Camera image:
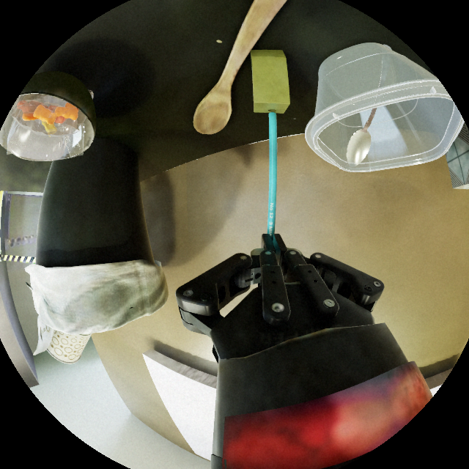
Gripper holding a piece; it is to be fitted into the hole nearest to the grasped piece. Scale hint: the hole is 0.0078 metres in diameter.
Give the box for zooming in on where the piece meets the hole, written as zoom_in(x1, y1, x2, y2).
zoom_in(240, 70, 340, 170)
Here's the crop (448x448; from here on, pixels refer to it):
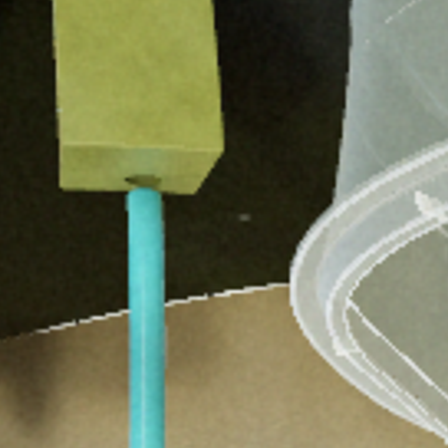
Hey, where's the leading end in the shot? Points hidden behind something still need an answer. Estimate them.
[144, 192]
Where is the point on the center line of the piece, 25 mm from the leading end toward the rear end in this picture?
[147, 298]
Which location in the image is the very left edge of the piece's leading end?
[127, 192]
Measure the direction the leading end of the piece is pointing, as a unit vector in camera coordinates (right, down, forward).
[0.01, -0.97, -0.25]
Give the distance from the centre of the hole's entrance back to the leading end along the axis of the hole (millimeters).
2
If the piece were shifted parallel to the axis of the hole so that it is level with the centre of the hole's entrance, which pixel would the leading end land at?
[144, 183]
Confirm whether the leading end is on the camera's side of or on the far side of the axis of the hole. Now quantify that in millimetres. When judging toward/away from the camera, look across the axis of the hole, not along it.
Hard to tell from this view: somewhere between 2 mm to the camera's side and 9 mm to the far side. I'd look again from closer, or from another side.
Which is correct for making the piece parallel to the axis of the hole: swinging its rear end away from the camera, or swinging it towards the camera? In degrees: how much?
9.0° away
